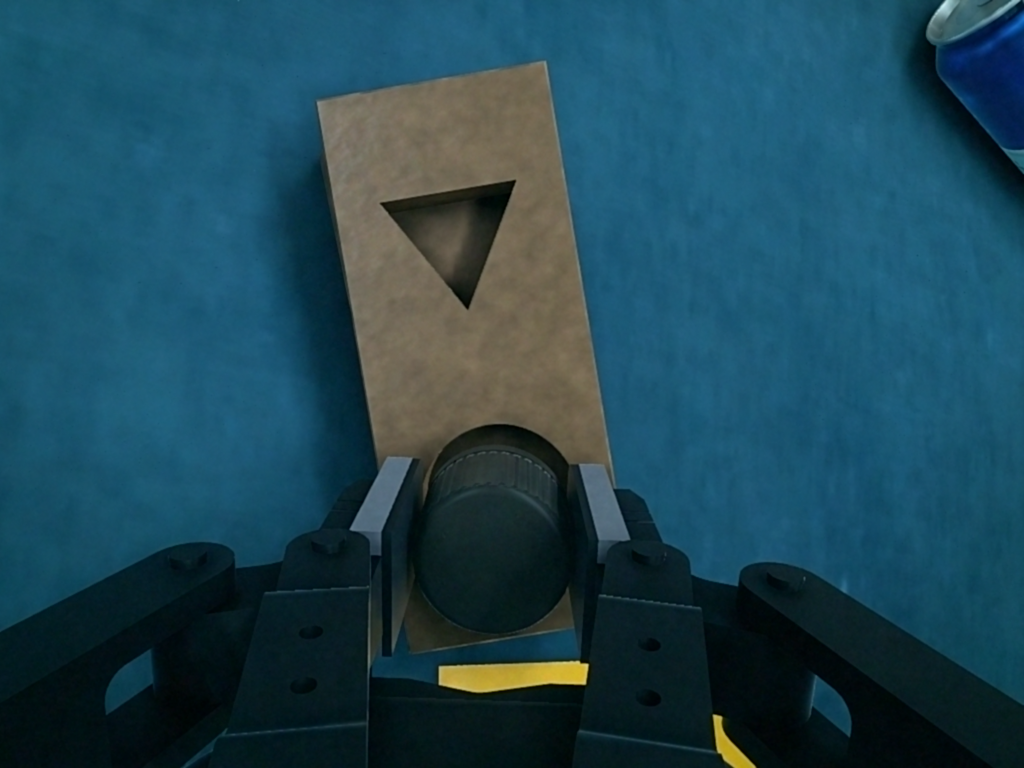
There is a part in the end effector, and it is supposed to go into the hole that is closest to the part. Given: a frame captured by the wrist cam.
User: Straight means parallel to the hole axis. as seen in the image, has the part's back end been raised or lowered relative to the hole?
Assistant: it's been lowered.
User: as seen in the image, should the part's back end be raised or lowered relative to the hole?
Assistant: it should be raised.
